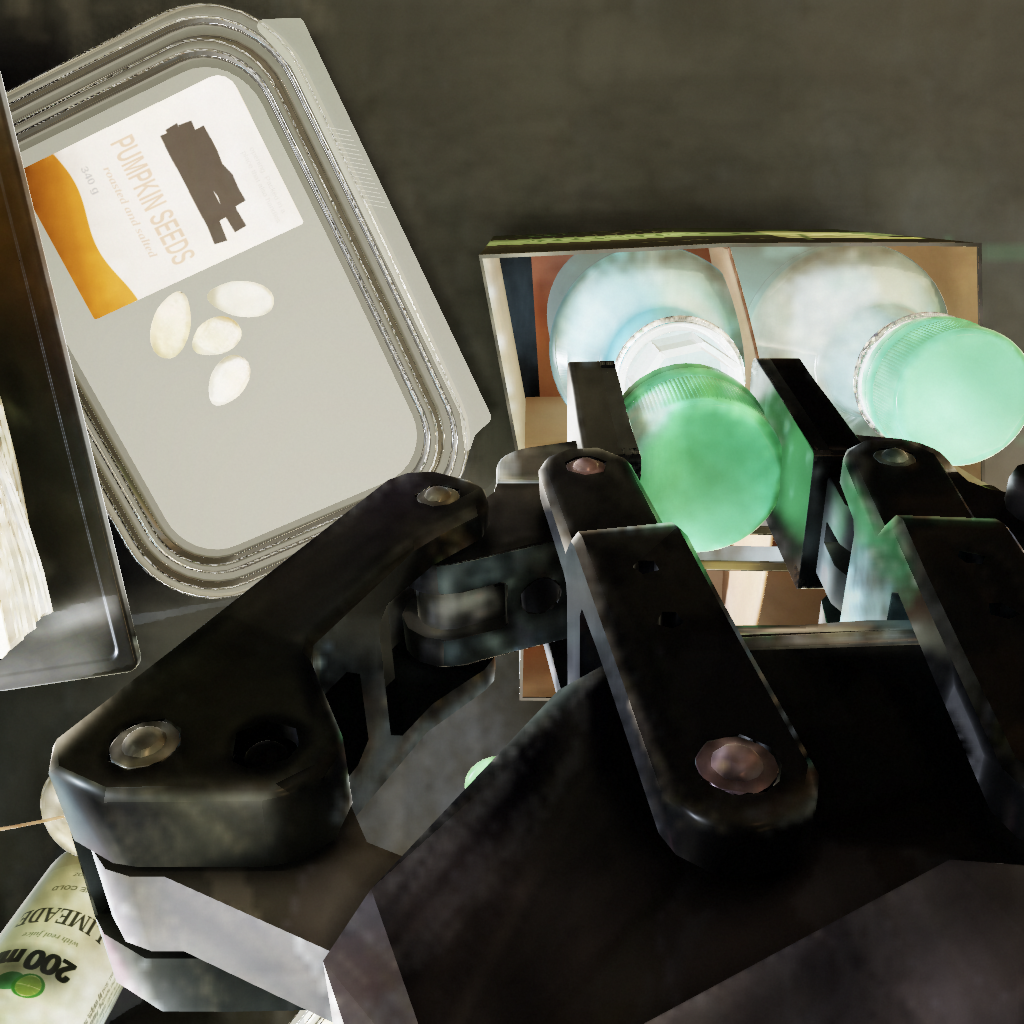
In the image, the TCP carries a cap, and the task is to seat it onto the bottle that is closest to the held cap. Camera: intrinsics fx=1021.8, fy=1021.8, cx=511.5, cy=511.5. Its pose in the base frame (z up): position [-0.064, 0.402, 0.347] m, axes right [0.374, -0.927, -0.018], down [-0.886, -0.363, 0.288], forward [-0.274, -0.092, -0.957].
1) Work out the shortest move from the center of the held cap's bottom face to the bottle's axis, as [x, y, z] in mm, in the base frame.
[4.0, -2.8, 0.0]
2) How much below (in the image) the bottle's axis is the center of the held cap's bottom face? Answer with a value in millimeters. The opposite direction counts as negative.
2.7
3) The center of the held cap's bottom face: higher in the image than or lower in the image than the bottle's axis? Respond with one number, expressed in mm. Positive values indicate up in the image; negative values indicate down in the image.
-2.7
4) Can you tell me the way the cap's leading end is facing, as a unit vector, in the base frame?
[0.11, 0.08, -0.99]
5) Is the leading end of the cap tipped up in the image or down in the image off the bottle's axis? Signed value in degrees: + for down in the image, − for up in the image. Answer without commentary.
-8
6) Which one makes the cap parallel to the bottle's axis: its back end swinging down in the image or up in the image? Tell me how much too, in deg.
up, 8°
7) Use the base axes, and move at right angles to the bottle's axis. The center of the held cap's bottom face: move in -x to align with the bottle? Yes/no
no
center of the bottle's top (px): (691, 399)
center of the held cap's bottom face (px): (681, 435)
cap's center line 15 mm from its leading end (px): (698, 470)
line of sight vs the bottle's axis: 14°
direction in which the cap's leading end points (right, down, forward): [-0.01, -0.42, 0.91]
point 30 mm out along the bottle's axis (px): (721, 436)
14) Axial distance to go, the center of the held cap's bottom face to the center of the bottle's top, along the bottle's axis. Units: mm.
Can't tell exactly from nearly end-on: about 13 to 33 mm. A look from the side would settle it.
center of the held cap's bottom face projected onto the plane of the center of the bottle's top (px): (668, 414)
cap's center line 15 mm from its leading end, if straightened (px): (695, 457)
